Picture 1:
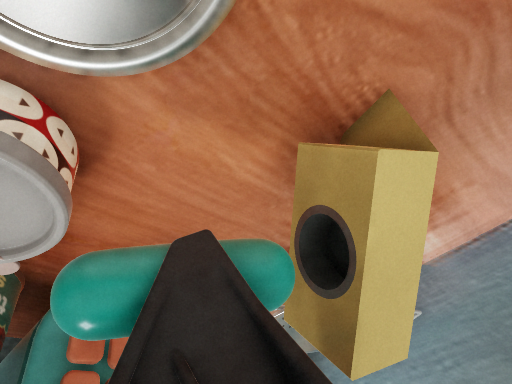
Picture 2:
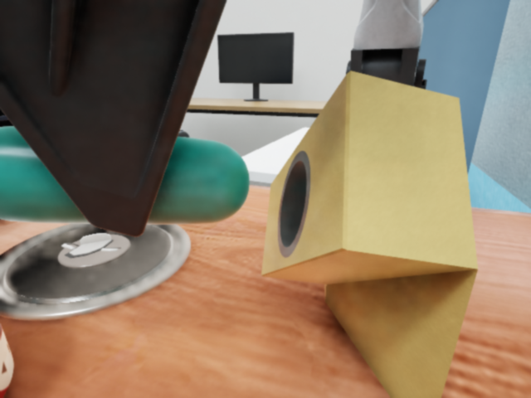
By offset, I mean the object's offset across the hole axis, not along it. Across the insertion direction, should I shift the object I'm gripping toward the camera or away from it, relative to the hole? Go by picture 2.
I should shift it away from the camera.

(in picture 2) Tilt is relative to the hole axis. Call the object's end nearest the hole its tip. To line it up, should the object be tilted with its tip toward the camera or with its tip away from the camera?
Tilt it 4° with its tip toward the camera.

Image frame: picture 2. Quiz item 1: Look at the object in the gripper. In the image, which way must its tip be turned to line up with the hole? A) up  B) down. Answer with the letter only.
B

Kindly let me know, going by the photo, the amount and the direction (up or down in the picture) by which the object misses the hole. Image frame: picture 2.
Up, 4.0 mm

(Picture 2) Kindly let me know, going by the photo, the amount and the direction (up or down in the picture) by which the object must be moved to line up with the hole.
Down, 4.0 mm
